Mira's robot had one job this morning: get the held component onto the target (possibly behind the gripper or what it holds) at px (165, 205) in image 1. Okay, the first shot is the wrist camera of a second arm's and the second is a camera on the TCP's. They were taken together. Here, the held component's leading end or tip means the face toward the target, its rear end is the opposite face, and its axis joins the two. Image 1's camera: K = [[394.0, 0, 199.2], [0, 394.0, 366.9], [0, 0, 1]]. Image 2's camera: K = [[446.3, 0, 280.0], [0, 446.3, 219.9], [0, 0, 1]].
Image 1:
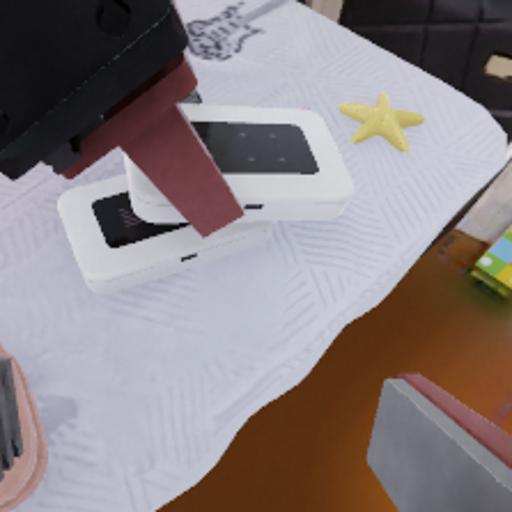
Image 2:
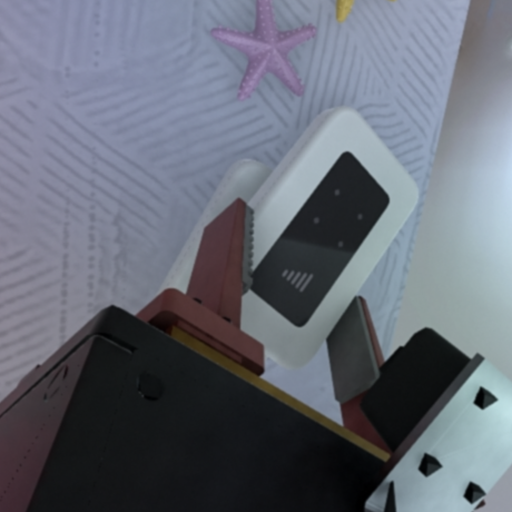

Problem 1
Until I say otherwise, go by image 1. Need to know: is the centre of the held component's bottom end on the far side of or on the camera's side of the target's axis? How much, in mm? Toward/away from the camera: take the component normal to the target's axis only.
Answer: far side, 6.1 mm
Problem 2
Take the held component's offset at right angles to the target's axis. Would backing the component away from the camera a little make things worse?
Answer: Yes
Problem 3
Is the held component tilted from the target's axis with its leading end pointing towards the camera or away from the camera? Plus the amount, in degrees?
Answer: towards, 1°
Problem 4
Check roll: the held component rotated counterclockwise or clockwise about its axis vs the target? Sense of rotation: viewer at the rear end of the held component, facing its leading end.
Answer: clockwise
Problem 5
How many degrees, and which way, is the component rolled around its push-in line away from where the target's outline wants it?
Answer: 12° clockwise.
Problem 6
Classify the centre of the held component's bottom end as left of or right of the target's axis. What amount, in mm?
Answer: right, 30.9 mm
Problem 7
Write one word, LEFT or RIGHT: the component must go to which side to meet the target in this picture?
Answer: LEFT
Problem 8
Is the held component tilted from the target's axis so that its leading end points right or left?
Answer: left
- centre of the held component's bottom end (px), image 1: [232, 175]
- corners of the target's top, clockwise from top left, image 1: [52, 192], [231, 142], [281, 219], [85, 282]
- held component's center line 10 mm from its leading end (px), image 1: [237, 155]
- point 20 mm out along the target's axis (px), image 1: [162, 169]
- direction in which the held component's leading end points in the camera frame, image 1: [-0.16, 0.42, 0.90]
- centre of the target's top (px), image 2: [246, 282]
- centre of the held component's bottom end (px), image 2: [305, 234]
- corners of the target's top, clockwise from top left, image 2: [247, 153], [349, 217], [246, 398], [130, 356]
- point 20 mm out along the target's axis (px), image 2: [261, 299]
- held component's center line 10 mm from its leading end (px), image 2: [318, 237]
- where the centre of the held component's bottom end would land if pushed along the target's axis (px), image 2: [294, 228]
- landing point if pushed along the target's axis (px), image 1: [229, 197]
